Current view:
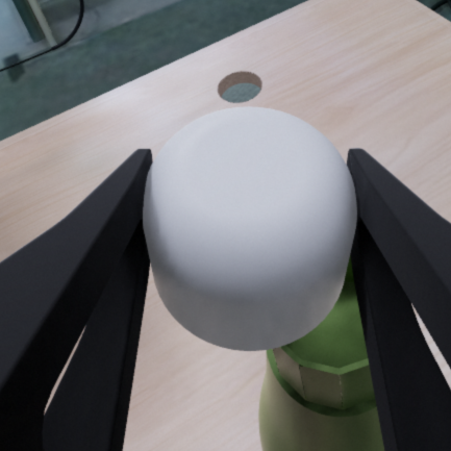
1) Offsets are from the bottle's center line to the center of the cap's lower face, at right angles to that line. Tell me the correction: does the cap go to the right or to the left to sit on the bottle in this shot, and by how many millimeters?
To the right, 17.4 millimeters

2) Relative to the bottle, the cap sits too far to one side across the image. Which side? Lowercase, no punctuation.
left

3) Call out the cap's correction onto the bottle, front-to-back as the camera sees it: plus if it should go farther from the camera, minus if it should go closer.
+1.4 mm

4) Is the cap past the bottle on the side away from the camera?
No

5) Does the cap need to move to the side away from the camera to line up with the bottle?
Yes

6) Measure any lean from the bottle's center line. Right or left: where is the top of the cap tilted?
right

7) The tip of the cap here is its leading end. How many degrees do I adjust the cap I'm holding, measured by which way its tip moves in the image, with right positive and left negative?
9.0°
